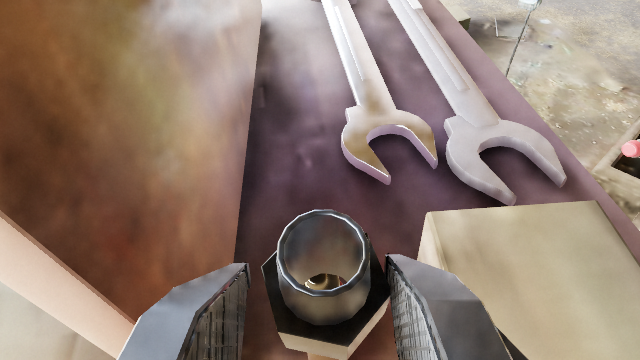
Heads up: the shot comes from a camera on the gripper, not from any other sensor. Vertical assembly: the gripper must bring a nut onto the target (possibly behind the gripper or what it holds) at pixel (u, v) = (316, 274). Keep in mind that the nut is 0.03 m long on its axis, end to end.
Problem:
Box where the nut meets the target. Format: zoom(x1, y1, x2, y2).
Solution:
zoom(220, 160, 420, 360)
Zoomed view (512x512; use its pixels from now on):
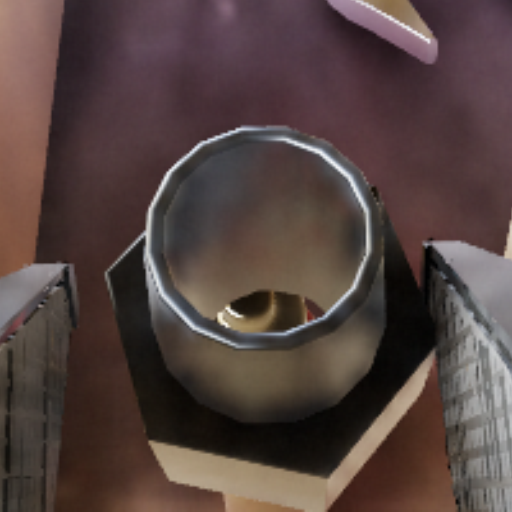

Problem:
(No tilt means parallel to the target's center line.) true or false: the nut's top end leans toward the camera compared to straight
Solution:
true

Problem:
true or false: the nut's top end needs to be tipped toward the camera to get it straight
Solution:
false

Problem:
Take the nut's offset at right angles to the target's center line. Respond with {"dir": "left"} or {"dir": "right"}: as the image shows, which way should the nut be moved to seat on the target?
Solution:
{"dir": "left"}

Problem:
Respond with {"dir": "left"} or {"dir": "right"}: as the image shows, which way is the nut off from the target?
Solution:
{"dir": "right"}

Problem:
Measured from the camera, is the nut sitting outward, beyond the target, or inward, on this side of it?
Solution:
Inward

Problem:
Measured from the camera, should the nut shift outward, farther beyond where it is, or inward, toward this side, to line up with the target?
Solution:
Outward
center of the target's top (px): (246, 293)
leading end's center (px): (272, 364)
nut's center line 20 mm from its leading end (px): (267, 285)
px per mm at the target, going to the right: 10.8
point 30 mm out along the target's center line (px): (222, 72)
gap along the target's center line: 3 mm
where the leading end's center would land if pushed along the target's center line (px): (274, 381)
